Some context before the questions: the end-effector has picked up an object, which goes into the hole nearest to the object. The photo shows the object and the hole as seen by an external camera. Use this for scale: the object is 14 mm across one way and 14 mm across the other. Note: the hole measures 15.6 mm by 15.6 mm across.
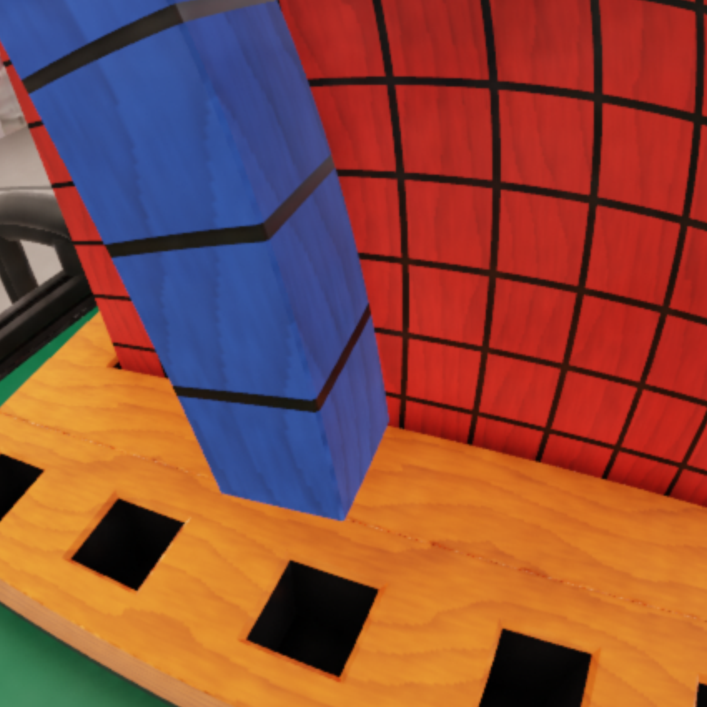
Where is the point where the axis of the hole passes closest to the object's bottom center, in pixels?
(303, 465)
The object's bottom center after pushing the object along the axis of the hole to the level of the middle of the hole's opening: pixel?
(316, 605)
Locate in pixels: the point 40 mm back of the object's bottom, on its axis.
(162, 56)
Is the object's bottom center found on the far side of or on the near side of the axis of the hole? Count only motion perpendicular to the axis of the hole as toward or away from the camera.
far side
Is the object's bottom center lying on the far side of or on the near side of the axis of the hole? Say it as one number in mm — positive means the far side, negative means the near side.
1.0
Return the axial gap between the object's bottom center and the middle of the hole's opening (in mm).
33.0 mm
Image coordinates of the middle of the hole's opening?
(313, 612)
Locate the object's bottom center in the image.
(307, 457)
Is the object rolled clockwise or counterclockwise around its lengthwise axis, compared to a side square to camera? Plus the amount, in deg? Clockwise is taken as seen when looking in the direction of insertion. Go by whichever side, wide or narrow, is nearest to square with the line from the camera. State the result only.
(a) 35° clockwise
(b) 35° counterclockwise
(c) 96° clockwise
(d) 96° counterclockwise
a
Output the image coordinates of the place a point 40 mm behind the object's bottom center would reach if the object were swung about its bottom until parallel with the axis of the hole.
(234, 37)
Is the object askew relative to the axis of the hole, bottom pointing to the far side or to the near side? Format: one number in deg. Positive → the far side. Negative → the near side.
-3
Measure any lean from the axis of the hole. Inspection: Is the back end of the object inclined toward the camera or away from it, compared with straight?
The back end is inclined 3° away from the camera.
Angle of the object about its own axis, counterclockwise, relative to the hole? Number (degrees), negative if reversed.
-1
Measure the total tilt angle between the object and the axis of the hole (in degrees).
8°
